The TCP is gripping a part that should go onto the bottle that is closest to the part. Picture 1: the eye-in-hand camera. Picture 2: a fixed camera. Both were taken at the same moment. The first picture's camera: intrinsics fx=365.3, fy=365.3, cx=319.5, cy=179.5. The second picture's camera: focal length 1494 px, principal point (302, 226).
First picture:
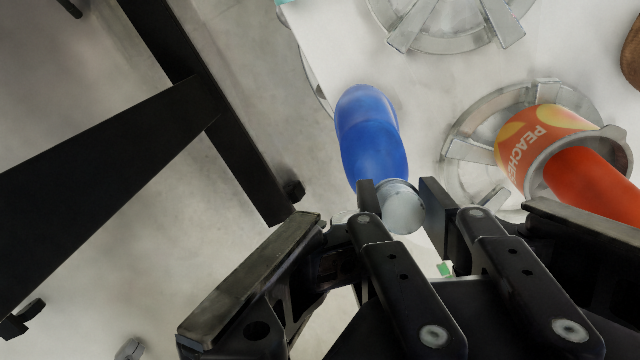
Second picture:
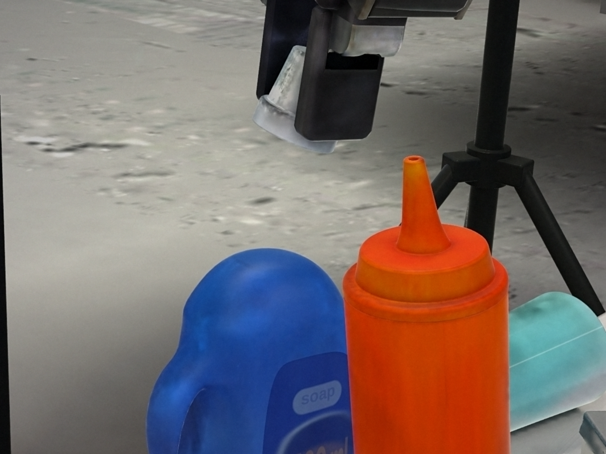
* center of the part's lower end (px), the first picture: (392, 203)
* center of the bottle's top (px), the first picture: (379, 181)
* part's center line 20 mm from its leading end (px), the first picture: (401, 211)
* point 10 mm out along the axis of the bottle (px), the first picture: (381, 189)
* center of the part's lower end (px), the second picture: (292, 135)
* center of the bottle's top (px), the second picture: (262, 254)
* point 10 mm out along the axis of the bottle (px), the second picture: (264, 223)
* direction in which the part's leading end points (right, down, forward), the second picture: [-0.38, 0.89, 0.24]
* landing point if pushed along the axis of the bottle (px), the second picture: (285, 255)
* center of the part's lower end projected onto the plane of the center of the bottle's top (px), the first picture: (384, 171)
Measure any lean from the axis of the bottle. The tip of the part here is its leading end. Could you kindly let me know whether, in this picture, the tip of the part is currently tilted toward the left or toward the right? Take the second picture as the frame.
The tip is tilted toward the left.
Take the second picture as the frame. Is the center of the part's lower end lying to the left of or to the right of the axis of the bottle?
right
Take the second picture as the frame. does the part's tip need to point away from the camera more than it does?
yes
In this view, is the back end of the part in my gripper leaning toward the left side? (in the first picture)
No
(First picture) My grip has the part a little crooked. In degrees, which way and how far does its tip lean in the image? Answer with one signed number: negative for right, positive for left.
7.5°
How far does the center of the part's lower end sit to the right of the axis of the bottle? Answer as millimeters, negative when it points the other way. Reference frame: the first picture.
4.0
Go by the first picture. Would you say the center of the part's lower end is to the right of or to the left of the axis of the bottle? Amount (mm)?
right, 4.0 mm
